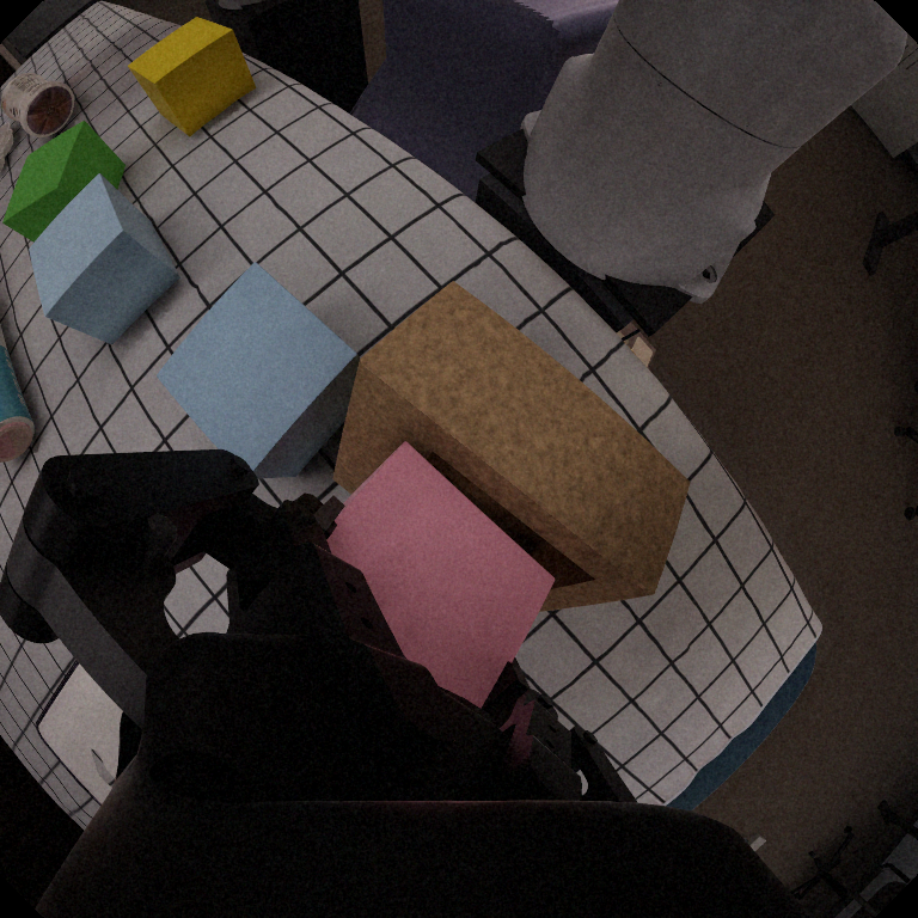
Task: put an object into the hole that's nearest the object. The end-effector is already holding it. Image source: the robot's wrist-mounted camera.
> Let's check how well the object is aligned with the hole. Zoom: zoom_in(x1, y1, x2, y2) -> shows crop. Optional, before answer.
zoom_in(280, 330, 750, 800)
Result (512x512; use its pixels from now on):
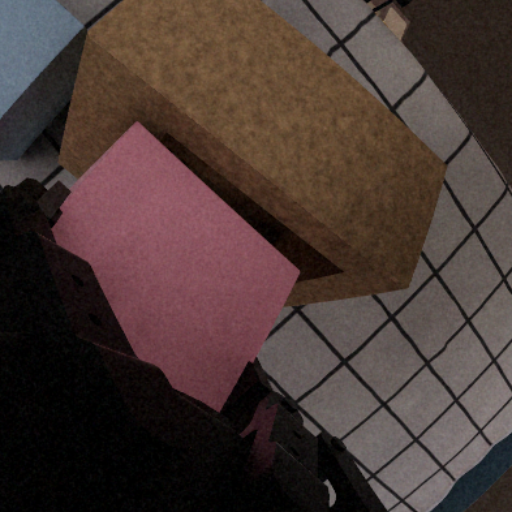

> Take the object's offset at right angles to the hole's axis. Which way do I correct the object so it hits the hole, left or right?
right

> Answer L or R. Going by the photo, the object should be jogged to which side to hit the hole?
R

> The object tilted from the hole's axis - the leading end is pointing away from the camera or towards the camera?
Away

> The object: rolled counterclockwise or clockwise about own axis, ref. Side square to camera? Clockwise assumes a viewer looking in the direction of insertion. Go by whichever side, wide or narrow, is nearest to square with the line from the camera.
Clockwise

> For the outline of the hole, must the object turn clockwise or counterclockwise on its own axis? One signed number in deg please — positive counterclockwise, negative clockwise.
+8

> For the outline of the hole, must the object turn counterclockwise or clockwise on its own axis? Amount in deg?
8 degrees counterclockwise
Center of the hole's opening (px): (214, 229)
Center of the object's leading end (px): (173, 222)
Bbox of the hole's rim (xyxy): [117, 129, 344, 292]
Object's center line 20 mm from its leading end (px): (142, 265)
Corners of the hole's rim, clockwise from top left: (163, 129), (344, 272), (246, 292), (117, 194)
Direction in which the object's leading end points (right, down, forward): [0.50, -0.65, 0.57]
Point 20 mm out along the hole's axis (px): (184, 273)
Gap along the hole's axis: 5.8 mm
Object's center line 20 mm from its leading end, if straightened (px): (141, 266)
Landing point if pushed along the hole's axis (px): (182, 210)
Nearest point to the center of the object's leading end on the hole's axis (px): (205, 241)
